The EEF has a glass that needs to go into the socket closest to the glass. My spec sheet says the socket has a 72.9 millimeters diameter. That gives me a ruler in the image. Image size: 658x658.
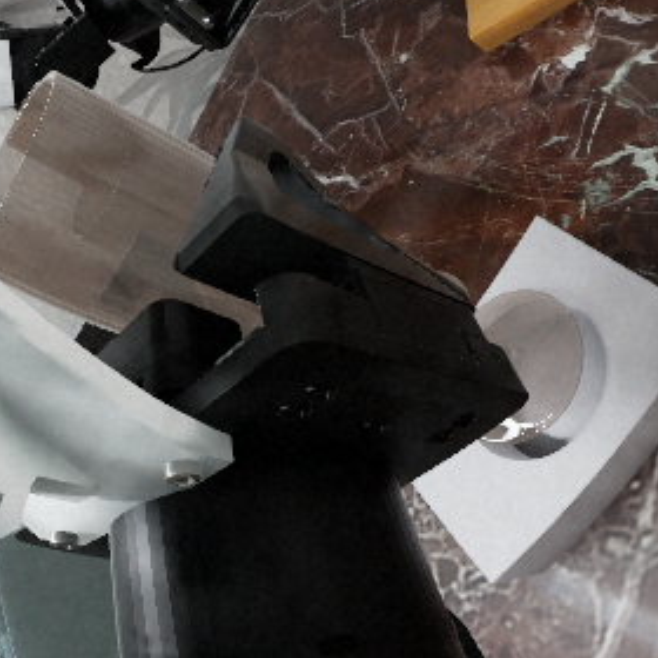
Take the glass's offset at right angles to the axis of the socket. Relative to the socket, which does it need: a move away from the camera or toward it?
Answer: toward

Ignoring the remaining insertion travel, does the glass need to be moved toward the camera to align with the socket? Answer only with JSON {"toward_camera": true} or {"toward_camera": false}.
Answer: {"toward_camera": true}

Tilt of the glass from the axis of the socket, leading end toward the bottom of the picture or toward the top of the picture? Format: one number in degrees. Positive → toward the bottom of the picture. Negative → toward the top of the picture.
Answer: -1

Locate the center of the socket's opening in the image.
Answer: (530, 378)

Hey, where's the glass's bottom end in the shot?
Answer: (511, 366)

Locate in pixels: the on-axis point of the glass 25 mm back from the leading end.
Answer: (478, 357)

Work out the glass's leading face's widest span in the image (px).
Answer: 159

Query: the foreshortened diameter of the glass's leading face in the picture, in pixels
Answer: 130

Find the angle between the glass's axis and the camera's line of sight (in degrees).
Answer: 33

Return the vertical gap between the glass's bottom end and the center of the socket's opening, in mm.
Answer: 9.5

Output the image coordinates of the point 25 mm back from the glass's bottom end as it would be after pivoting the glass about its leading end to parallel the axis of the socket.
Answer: (478, 356)

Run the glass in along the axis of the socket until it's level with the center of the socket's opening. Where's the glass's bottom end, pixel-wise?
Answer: (523, 369)
